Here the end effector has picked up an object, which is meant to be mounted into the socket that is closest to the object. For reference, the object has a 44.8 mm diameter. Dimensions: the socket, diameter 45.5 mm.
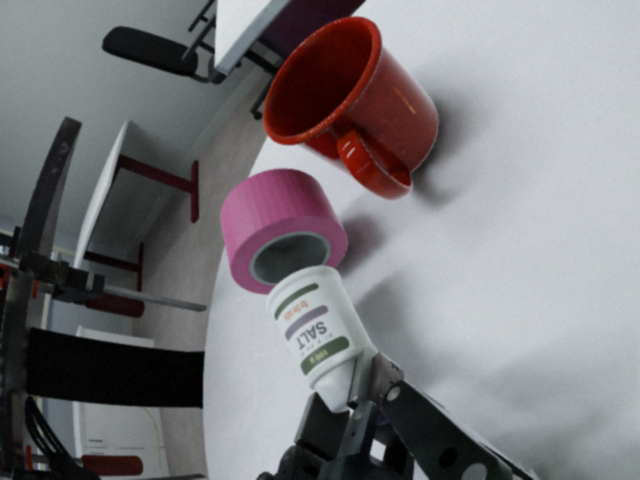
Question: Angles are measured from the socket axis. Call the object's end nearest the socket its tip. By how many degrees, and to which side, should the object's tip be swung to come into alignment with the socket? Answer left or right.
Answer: 6 degrees, right
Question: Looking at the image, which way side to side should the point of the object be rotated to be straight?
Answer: Right
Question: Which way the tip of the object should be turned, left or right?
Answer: It should be turned to the right.
